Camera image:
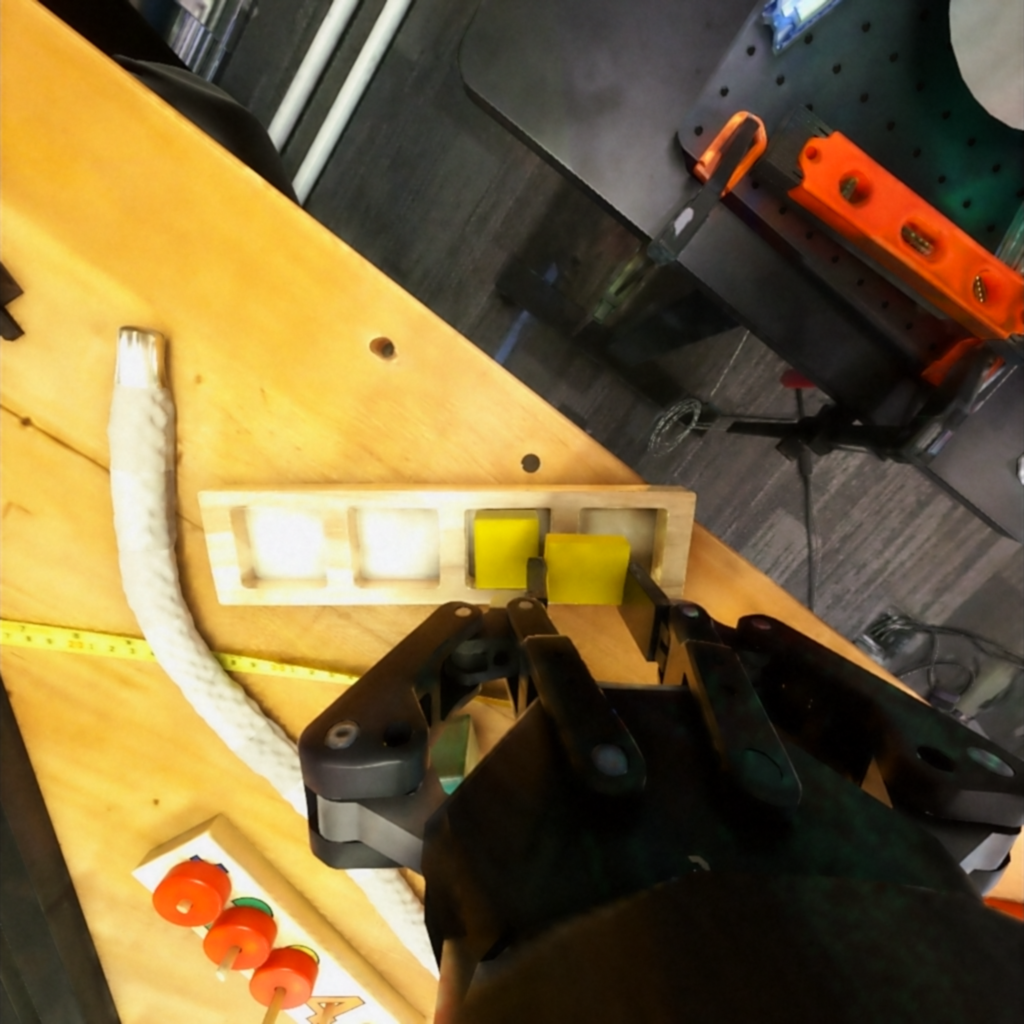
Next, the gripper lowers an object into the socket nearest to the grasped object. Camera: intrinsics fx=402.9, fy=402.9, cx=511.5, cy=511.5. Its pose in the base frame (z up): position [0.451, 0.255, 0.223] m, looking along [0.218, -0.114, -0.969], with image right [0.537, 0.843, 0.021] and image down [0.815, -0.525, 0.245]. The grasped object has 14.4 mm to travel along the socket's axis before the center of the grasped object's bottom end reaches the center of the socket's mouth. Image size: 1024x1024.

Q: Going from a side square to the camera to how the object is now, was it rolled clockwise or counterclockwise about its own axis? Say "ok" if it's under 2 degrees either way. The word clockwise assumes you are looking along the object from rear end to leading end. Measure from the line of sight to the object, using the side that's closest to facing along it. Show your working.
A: Across its leading end, its midline runs from (543, 562) to (620, 564)
Square to the camera, that would run from (545, 575) to (619, 550)
So it's rolled about 22° clockwise
Answer: clockwise

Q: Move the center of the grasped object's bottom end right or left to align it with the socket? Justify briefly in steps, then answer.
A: Leading end at (581, 563), socket at (620, 548)
Gap along the axis ≈ 14.4 mm
Pushed straight in, it lands at (575, 551)
Its miss has a component of 44.6 px left
Scale that way ≈ 2.21 px/mm
Offset = 44.6 / 2.21 = 20.2 mm
Answer: right

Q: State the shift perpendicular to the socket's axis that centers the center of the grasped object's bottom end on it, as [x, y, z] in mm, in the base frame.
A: [9.9, 17.6, 0.0]

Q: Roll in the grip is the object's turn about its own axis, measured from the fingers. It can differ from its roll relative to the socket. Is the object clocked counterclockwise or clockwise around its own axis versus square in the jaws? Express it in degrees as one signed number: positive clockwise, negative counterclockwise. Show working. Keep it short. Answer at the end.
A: Across its leading end, its midline runs from (543, 562) to (620, 564)
Square in the fingers, that would run from (543, 561) to (620, 565)
So it's rolled about 1° counterclockwise
Answer: -1

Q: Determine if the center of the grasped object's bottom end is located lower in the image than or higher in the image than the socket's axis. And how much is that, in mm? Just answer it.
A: 1.1 mm lower

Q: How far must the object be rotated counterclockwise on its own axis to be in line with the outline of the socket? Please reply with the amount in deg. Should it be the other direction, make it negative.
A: 1

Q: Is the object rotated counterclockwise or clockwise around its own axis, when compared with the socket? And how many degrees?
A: 1 degree clockwise

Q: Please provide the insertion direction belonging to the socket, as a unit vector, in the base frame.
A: [0.00, 0.00, -1.00]

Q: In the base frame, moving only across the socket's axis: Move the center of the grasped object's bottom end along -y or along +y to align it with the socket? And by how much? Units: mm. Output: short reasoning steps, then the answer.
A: Move right ≈ 20.2 mm, along [0.54, 0.84, 0.00]
Move toward the bottom of the picture ≈ -1.1 mm, along [0.84, -0.54, 0.00]
y: 20.2 × 0.84 + -1.1 × -0.54 = 17.6 mm
Answer: 17.6 mm +y
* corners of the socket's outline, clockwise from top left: (579, 507), (668, 507), (659, 588), (574, 588)
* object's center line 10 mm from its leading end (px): (585, 574)
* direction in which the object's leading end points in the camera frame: [0.01, -0.31, 0.95]
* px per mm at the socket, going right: 2.2
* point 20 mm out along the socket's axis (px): (634, 565)
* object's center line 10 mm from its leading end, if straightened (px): (586, 572)
